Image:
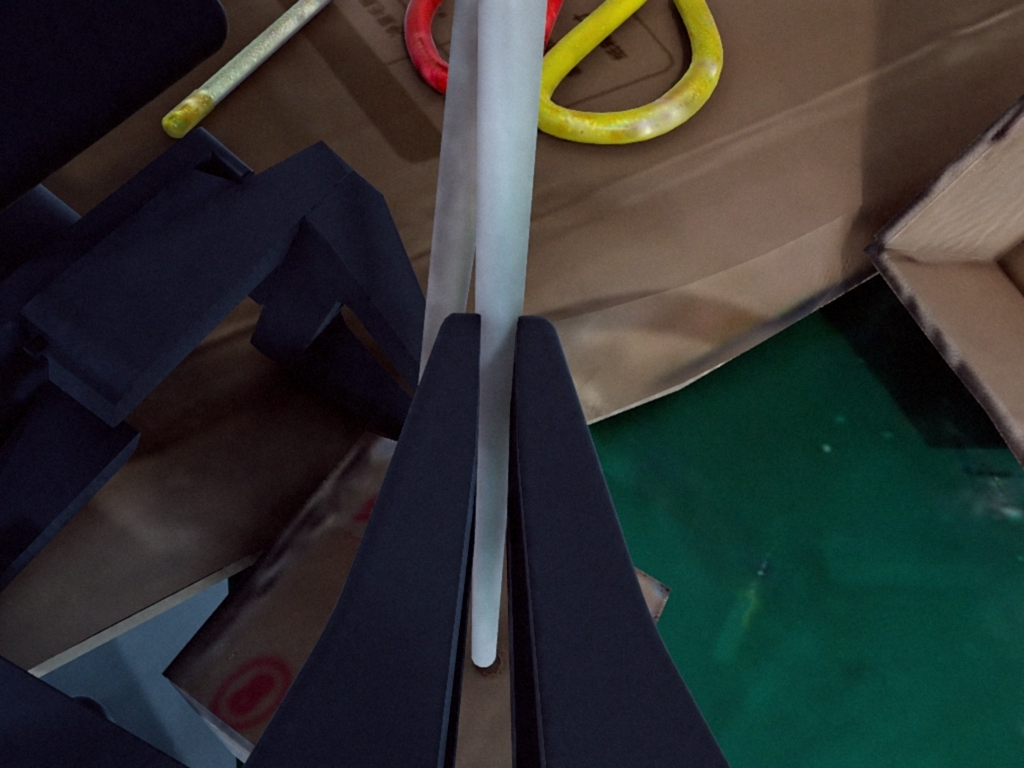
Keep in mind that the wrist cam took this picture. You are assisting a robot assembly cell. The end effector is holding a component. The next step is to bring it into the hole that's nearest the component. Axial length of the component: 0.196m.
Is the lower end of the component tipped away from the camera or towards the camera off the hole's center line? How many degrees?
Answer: 2° towards
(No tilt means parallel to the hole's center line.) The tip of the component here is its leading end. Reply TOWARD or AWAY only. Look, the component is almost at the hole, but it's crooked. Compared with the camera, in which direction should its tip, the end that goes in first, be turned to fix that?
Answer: AWAY
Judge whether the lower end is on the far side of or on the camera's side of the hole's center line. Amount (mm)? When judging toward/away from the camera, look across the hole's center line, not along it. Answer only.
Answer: 0.4 mm to the camera's side
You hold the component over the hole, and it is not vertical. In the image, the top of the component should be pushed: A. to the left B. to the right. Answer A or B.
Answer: B
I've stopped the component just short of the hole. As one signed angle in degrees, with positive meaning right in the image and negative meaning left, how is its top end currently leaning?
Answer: -4°
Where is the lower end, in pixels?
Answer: (483, 656)
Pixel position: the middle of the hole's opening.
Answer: (489, 662)
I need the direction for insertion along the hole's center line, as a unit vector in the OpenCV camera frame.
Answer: [-0.10, 0.54, 0.83]
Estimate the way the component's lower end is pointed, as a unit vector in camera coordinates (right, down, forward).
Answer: [-0.04, 0.58, 0.81]
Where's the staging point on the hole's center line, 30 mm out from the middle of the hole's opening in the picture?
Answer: (502, 615)
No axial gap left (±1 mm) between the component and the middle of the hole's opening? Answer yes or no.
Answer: No
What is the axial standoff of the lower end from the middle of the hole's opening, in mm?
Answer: 4.9
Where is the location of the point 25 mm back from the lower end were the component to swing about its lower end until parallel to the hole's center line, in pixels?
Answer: (493, 616)
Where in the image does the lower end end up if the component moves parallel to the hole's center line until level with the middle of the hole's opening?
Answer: (481, 662)
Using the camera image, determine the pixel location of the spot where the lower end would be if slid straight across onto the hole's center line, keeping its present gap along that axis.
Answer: (491, 656)
